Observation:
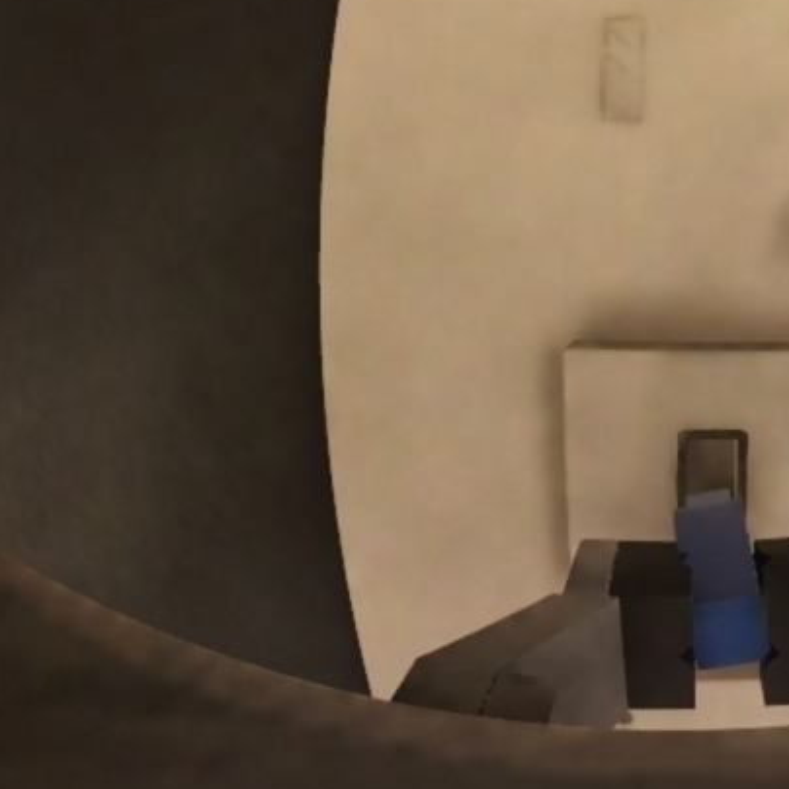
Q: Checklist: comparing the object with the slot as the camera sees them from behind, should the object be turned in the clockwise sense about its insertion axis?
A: Yes
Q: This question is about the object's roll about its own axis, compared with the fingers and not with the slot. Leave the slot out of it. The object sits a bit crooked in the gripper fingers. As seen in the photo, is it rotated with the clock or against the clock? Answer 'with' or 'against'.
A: against
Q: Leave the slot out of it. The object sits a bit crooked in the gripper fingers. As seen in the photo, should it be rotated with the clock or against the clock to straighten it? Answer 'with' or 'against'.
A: with
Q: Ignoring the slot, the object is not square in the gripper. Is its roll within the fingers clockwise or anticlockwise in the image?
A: Anticlockwise
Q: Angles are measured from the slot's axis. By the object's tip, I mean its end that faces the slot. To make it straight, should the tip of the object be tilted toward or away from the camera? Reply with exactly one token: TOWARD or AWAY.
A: TOWARD
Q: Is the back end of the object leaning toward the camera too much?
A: Yes
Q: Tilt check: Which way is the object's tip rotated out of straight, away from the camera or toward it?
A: The tip is rotated 2° away from the camera.
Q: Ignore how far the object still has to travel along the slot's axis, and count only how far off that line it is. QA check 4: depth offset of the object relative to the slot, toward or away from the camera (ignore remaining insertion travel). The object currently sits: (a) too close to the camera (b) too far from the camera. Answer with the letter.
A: b
